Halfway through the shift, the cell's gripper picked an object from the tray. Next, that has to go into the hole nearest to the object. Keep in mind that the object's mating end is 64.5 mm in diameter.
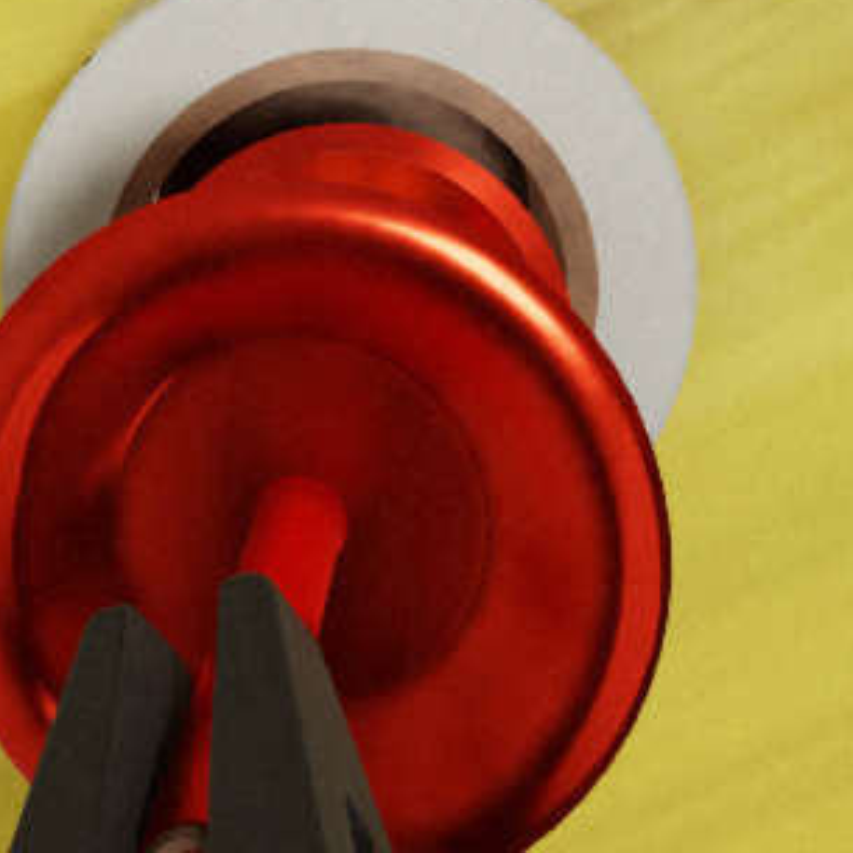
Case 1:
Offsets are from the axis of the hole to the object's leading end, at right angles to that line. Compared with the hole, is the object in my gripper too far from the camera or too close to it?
It's too far from the camera.

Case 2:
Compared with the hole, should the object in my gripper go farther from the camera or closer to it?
It should go closer to the camera.

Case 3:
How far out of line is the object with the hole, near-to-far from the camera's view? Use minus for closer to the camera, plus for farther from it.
+5.1 mm

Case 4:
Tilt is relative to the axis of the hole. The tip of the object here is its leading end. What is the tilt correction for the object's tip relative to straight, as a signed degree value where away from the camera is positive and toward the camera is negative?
-6°

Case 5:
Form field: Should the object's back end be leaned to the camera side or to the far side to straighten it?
The back end should be leaned 6° to the far side.

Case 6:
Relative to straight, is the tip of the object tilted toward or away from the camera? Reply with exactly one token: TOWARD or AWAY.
AWAY

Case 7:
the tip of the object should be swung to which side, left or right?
left

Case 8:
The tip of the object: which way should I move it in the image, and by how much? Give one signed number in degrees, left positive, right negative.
6°

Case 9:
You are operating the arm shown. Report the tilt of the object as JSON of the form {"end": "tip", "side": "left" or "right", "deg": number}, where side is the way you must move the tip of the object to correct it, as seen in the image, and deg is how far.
{"end": "tip", "side": "left", "deg": 6}
